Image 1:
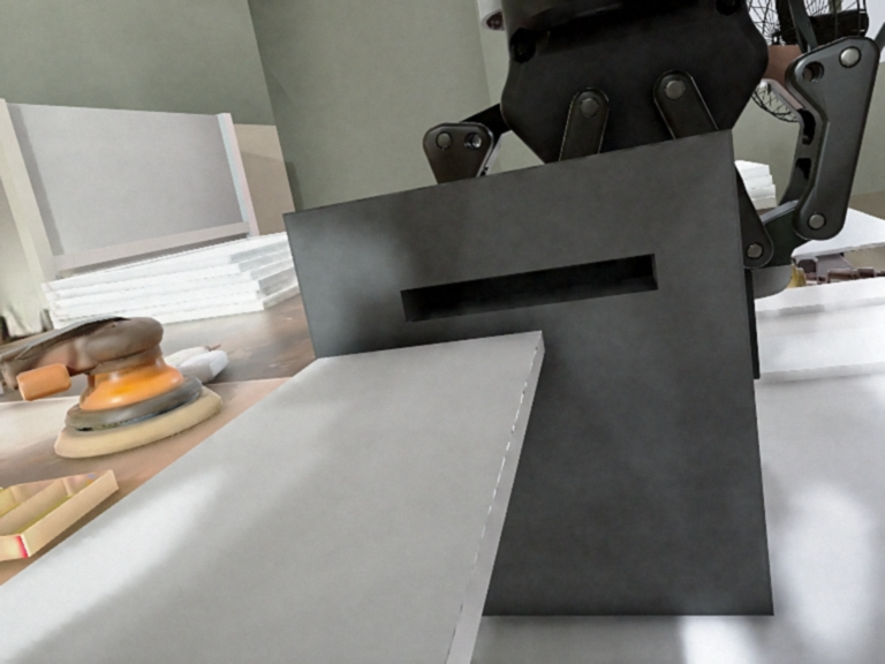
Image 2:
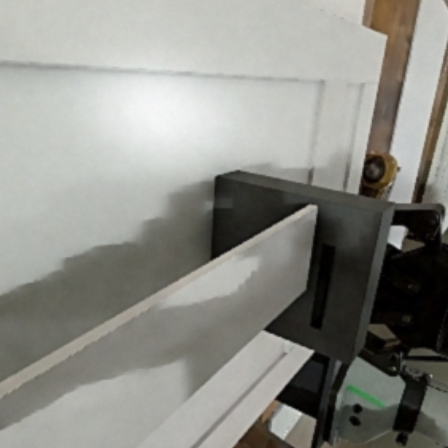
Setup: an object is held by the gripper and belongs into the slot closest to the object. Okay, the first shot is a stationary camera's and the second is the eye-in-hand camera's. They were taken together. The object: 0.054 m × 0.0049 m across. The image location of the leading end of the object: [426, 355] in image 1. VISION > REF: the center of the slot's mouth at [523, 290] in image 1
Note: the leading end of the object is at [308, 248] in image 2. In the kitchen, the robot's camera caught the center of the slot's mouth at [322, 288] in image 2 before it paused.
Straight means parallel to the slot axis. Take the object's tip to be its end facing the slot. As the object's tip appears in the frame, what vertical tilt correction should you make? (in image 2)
Tip tilted down
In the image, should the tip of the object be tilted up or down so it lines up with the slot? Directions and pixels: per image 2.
down
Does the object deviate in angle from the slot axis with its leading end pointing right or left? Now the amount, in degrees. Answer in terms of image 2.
0°
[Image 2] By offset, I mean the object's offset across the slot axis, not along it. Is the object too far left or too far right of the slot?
left
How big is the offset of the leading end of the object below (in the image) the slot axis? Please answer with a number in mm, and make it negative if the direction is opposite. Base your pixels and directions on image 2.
-24.9
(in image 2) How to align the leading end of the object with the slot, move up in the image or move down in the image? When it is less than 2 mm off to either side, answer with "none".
down
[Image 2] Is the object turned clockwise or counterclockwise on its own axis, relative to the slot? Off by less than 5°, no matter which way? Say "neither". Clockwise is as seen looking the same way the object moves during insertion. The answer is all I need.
neither
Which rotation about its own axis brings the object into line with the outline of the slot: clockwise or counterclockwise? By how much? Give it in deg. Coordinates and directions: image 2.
0°
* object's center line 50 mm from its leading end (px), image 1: [354, 440]
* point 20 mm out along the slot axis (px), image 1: [510, 309]
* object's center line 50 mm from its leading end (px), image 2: [268, 279]
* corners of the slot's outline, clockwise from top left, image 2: [323, 243], [335, 246], [321, 330], [309, 326]
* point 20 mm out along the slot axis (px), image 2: [308, 300]
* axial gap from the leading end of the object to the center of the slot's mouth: 3.3 mm
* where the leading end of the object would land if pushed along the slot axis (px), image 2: [310, 247]
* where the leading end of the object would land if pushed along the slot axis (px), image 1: [430, 351]
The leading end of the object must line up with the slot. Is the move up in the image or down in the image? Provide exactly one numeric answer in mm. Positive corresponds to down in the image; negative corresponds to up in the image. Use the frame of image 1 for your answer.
-15.7
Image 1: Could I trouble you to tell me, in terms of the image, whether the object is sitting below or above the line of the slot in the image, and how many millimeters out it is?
Below, 15.7 mm
